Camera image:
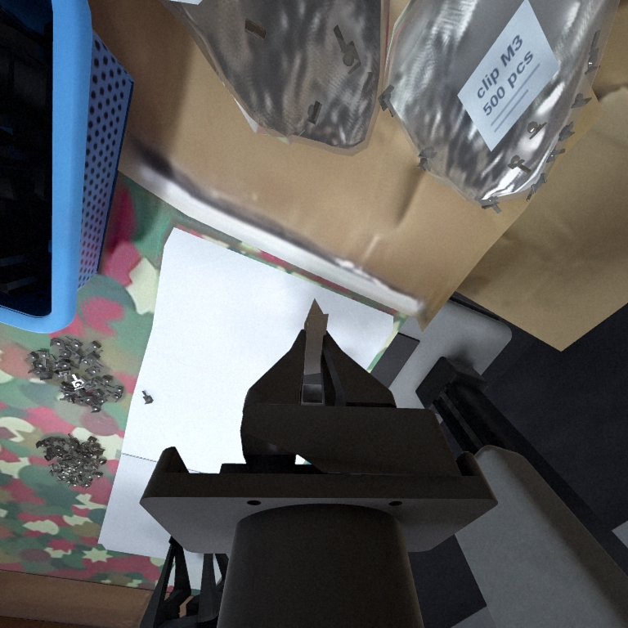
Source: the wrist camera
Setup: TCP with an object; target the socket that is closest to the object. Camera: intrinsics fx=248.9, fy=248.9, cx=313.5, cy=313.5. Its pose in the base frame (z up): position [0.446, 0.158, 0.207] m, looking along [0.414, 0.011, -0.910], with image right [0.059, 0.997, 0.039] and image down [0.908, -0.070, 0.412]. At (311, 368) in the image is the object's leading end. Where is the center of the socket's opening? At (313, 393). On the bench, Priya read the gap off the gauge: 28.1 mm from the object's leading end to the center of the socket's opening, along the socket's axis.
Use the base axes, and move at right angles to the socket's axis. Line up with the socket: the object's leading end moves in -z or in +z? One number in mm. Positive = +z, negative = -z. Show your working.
Move right ≈ 4.3 mm, along [0.15, 0.98, 0.11]
Move away from the camera ≈ -1.6 mm, along [-0.23, 0.14, -0.96]
z: 4.3 × 0.11 + -1.6 × -0.96 = 2.0 mm
So: 2.0
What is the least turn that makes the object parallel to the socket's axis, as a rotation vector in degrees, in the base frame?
[0, 2, 0]
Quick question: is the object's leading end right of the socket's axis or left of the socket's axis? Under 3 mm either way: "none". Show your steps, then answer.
Leading end at (311, 368), socket at (313, 393)
Gap along the axis ≈ 28.1 mm
Pushed straight in, it lands at (308, 391)
Its miss has a component of 5.4 px left
Scale that way ≈ 1.28 px/mm
Offset = 5.4 / 1.28 = 4.2 mm
So: Left
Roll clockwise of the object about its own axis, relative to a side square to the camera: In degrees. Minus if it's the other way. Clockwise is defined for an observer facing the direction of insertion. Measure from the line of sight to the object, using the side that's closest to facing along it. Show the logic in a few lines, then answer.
Across its leading end, its midline runs from (302, 369) to (319, 367)
Square to the camera, that would run from (302, 367) to (319, 369)
So it's rolled about 17° counterclockwise
So: -17
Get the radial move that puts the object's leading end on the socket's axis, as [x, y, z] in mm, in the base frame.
[1.0, 4.0, 2.0]
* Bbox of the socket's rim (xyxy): [302, 384, 325, 403]
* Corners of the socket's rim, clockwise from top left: (303, 384), (324, 385), (325, 403), (302, 402)
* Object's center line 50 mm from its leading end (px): (316, 312)
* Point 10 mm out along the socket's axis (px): (314, 386)
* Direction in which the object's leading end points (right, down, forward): [-0.07, 0.79, 0.60]
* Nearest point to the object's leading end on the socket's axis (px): (316, 370)
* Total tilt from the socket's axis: 2°
